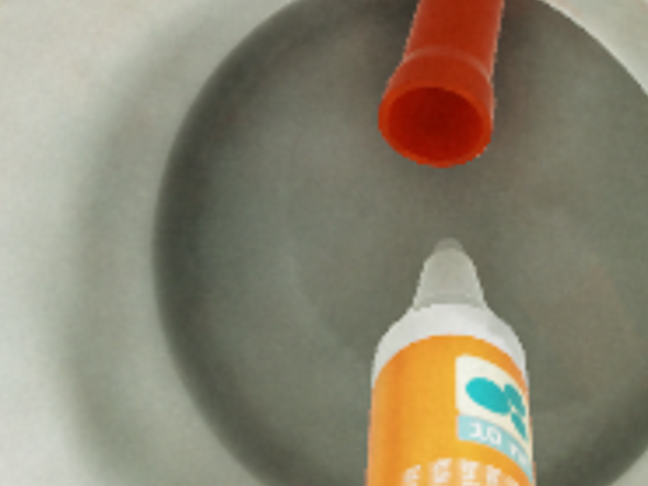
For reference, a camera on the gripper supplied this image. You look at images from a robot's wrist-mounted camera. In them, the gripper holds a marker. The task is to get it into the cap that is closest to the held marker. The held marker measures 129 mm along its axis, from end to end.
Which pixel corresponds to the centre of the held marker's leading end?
(448, 248)

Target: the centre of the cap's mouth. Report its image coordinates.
(434, 123)

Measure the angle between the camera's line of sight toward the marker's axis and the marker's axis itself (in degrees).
31

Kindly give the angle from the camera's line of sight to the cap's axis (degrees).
43

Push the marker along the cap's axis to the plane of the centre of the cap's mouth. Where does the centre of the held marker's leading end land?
(468, 141)

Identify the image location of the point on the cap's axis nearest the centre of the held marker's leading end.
(412, 230)

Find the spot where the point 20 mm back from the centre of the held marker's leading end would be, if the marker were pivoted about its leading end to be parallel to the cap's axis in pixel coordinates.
(424, 378)

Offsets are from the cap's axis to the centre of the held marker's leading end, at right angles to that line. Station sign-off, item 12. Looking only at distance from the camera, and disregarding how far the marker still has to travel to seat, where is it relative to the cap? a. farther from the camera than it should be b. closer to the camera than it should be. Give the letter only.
a

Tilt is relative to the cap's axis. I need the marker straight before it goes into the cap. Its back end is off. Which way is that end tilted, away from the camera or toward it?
Toward the camera.

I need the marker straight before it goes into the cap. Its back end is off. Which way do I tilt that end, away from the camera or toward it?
Away from the camera.

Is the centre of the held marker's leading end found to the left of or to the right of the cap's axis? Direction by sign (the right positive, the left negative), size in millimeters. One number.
5

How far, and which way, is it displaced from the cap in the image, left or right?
5 mm right

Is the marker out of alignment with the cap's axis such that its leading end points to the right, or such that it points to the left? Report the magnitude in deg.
6° left

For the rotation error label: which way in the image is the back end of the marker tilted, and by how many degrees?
Right, 6°
